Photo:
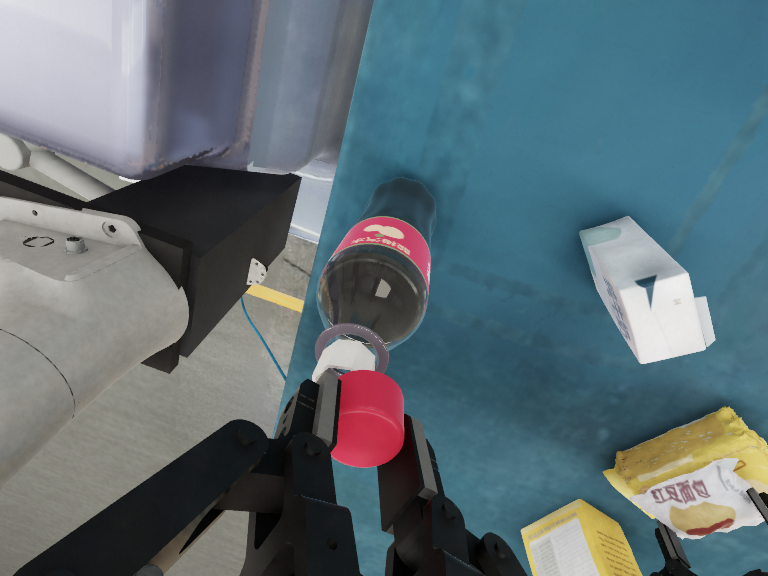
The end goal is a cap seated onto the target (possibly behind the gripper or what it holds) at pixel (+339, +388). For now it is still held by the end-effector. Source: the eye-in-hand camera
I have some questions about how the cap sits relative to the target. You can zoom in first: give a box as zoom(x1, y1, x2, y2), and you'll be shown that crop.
zoom(220, 300, 440, 520)
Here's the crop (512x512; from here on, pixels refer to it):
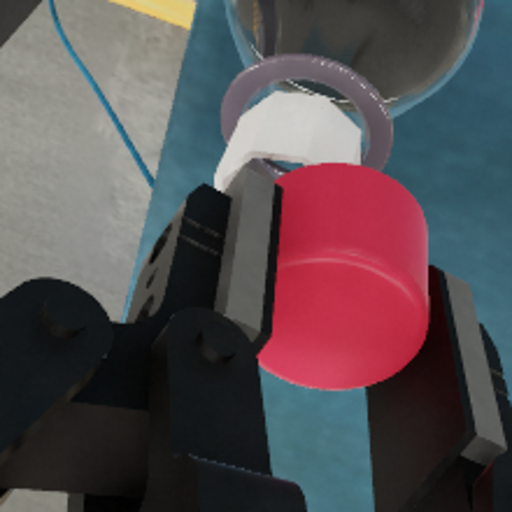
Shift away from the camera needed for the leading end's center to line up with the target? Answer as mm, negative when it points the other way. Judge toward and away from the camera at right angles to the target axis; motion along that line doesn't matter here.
4
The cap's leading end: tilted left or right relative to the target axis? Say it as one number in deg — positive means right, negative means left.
-7
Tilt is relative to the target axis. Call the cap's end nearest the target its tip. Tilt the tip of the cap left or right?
Right
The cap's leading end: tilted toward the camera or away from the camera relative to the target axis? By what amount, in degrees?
Away, 2 degrees
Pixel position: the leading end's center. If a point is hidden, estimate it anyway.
(337, 233)
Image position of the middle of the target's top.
(279, 205)
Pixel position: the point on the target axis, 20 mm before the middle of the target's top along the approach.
(249, 290)
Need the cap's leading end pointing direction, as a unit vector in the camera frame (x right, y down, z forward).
[0.03, -0.47, 0.88]
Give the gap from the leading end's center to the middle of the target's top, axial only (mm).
6 mm
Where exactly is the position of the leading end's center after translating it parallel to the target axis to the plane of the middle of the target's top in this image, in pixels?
(344, 209)
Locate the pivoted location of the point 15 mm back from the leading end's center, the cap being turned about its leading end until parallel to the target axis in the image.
(320, 300)
